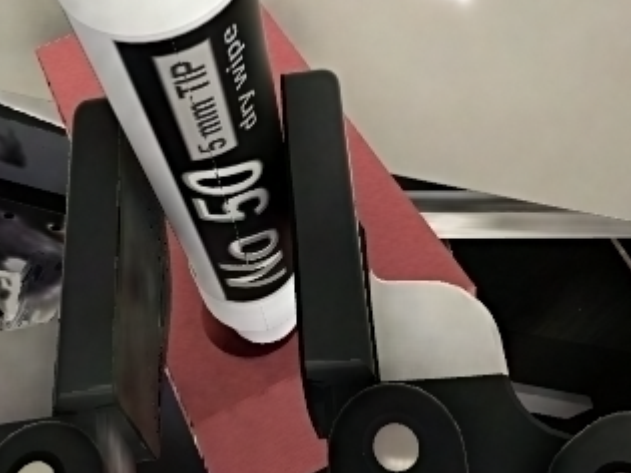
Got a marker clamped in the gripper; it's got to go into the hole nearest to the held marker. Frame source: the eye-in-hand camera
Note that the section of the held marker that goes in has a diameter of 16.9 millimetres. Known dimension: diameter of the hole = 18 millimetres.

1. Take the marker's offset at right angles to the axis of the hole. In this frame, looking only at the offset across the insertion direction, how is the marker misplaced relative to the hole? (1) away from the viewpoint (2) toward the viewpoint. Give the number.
2

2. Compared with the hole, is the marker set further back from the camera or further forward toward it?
Further forward

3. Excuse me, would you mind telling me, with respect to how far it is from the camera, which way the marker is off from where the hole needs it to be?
Too near the camera

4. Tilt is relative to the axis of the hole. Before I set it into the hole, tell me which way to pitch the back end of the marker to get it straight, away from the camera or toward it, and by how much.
Away from the camera by 11°

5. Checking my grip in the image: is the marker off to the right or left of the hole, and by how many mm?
Right, 2 mm
